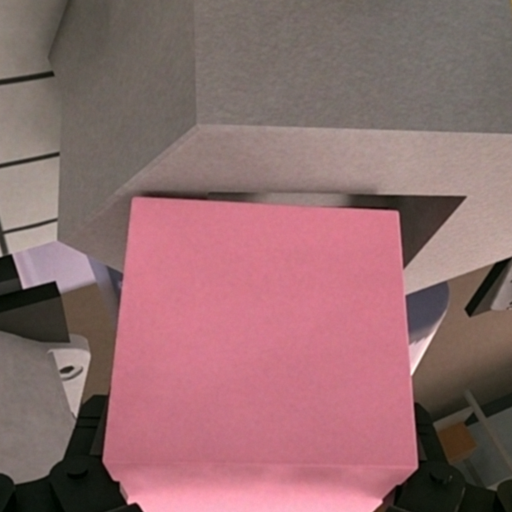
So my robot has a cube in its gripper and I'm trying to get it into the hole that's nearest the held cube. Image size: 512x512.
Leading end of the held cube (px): (261,267)
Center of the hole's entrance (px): (318,243)
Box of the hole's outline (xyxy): [200, 191, 468, 280]
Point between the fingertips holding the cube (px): (257,408)
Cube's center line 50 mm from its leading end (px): (257,426)
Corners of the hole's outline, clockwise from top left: (208,191), (468,195), (395,279), (200,280)
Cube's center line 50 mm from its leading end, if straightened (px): (268,432)
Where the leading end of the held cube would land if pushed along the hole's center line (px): (259,236)
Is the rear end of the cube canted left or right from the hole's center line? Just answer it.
Left
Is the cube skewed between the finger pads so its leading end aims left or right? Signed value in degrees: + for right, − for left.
0.1
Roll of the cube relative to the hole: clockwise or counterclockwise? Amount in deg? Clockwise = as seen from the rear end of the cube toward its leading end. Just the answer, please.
Counterclockwise, 3.0°
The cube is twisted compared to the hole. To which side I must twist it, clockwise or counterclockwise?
Clockwise
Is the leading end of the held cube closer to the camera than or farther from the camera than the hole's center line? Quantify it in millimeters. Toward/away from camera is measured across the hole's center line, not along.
Closer, 8.4 mm
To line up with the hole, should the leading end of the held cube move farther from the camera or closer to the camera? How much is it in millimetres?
Farther, 8.4 mm
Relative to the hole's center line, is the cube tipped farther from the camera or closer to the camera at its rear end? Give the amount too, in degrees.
Closer, 9.6°
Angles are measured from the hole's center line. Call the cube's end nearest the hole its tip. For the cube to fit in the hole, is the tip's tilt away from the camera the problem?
Yes
